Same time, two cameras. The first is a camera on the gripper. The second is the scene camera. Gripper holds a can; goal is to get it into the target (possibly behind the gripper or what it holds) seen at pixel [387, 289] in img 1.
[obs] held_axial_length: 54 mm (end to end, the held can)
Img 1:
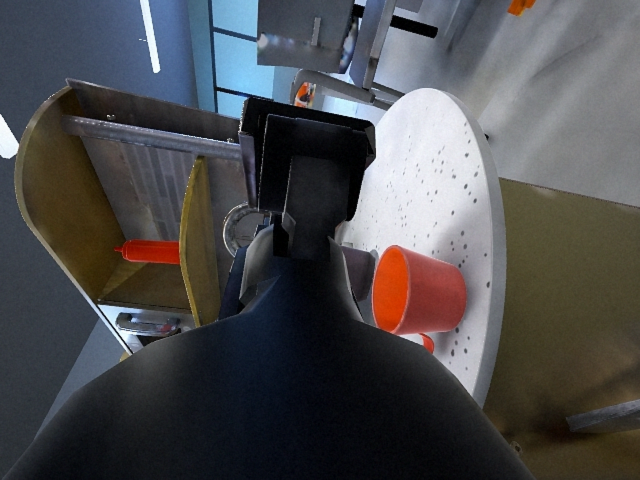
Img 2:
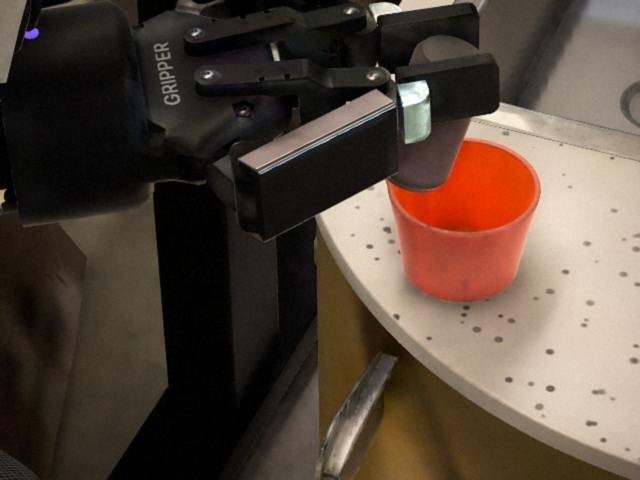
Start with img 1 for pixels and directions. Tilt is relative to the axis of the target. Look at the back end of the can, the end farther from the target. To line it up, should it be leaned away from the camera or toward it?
Toward it

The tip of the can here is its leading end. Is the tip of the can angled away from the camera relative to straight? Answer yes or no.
no

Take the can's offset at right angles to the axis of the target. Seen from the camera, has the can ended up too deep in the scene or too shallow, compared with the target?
Too shallow

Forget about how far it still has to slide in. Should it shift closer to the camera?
No

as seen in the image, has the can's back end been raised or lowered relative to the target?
it's been raised.

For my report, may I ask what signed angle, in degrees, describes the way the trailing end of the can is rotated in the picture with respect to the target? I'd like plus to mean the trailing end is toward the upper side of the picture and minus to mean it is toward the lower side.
+6.4°
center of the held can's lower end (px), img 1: (370, 278)
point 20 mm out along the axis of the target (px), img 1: (358, 285)
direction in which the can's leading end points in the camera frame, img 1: [0.97, 0.23, -0.11]
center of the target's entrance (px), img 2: (464, 184)
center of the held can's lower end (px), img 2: (410, 172)
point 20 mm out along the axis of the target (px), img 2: (466, 143)
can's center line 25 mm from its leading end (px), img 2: (430, 118)
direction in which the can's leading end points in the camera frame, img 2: [-0.27, 0.75, 0.60]
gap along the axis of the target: 22.8 mm
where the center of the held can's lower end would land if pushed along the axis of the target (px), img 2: (408, 219)
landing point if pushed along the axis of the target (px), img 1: (409, 284)
